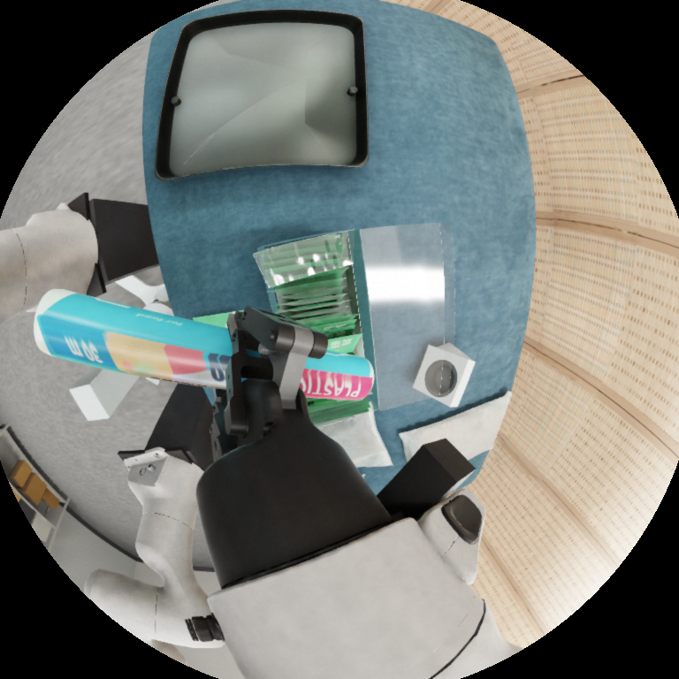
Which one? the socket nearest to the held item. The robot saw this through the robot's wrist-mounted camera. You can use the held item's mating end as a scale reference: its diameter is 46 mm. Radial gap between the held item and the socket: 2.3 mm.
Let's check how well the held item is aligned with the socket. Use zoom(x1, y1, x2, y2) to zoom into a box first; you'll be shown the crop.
zoom(290, 270, 540, 520)
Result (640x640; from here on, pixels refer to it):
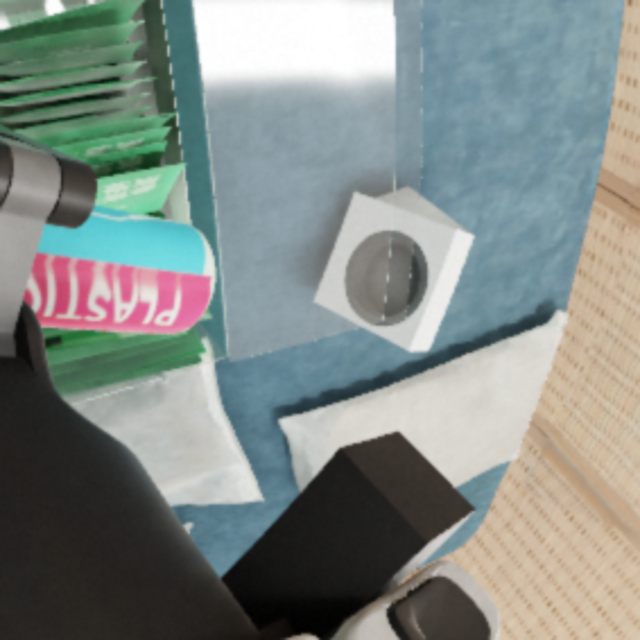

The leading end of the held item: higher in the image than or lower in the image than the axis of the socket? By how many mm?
Lower, 16.3 mm

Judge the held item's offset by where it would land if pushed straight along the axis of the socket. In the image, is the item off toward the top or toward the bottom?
Bottom

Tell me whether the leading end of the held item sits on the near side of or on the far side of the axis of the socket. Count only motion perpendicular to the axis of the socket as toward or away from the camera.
Near side

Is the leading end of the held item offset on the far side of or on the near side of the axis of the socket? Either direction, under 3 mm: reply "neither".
Near side

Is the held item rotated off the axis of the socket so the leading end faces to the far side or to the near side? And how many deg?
0 degrees

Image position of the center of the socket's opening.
[385, 278]

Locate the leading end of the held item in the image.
[177, 278]

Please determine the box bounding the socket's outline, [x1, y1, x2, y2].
[352, 239, 419, 317]

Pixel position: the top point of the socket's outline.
[390, 239]

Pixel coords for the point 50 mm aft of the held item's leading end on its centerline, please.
[78, 266]

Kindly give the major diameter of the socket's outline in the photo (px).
78 px

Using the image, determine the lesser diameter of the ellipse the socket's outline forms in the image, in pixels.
67 px

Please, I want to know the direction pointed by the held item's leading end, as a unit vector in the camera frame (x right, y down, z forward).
[0.77, 0.19, 0.61]

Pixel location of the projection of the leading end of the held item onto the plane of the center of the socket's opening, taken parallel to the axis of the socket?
[389, 304]

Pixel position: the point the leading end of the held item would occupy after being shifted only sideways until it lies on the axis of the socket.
[173, 238]
